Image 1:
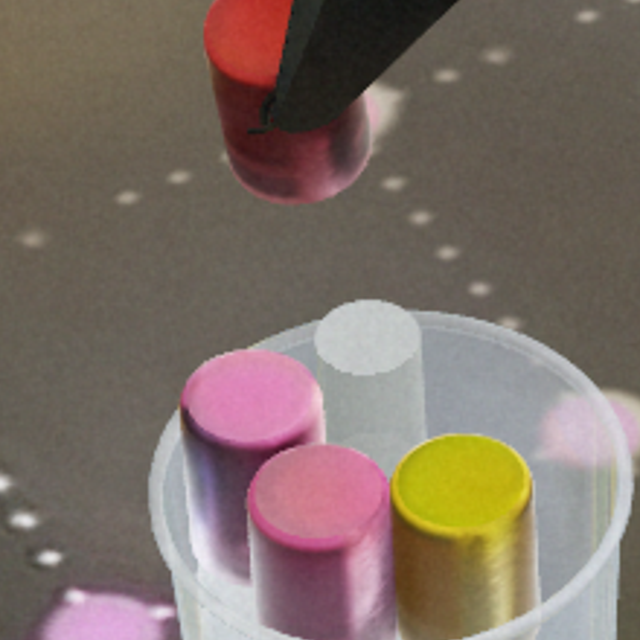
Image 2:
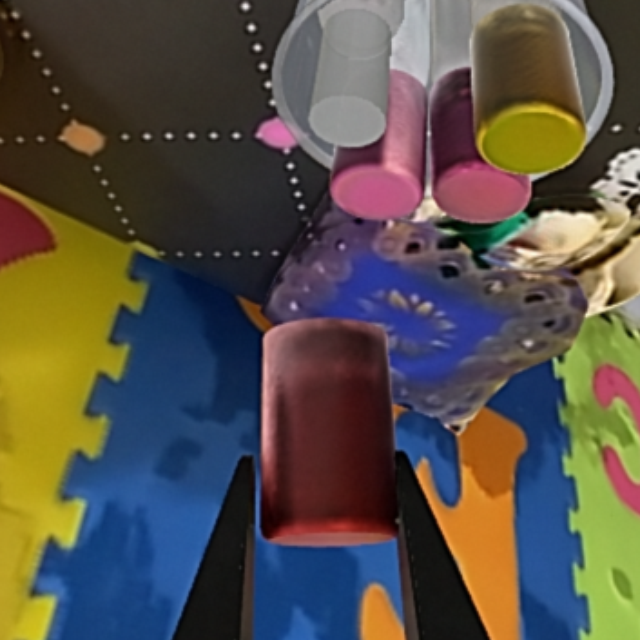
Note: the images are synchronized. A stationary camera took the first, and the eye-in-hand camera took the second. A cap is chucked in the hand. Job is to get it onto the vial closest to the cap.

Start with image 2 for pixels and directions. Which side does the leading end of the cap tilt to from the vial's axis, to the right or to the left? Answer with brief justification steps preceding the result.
Leading end at (325, 338)
20 mm back along its center line: (330, 506)
If it were straight, that would be at (306, 500)
The difference has a component of 24.2 px to the right
At about 8.47 px/mm, that's 24.2 / 8.47 = 2.9 mm
Its back end leans asin(2.9 / 20) = 8° that way, so its leading end points to the left
Answer: Left

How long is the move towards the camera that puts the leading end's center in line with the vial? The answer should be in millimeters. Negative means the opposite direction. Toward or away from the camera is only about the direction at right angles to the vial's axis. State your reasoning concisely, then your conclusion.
Image 2: leading end at (325, 338), vial at (347, 122)
Image 1: leading end at (300, 145), vial at (367, 337)
Let g be the gap along the axis, d the offset away from image 2's camera, and s the offset to the right in image 2
s ≈ 0.3 mm
In image 2 it looks 29.5 mm out along the axis: 0.75 g + 0.66 d = 29.5
In image 1 it looks -6.3 mm across the axis (right is positive): -0.97 d + 0.25 s = -6.3
Solving: g = 33.5 mm, d = 6.6 mm
Answer: 6.6

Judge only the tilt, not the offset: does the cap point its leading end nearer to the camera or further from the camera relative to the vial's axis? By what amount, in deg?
7 degrees nearer

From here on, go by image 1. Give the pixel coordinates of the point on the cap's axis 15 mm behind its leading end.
(283, 67)

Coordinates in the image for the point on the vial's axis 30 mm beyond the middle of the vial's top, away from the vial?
(356, 153)

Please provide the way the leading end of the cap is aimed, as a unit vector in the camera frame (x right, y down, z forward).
[0.11, 0.60, 0.79]

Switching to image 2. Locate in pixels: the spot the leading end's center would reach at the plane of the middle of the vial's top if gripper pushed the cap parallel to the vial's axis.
(346, 148)

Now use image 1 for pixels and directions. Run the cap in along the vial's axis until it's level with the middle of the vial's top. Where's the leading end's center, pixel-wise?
(314, 352)

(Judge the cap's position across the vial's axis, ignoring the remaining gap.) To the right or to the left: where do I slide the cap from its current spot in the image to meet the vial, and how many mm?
To the right, 6.3 mm

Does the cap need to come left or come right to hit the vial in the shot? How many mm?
Right, 6.3 mm

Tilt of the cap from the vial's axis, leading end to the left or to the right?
Right

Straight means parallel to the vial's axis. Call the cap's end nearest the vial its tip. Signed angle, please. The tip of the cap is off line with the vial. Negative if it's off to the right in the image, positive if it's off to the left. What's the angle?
-5°
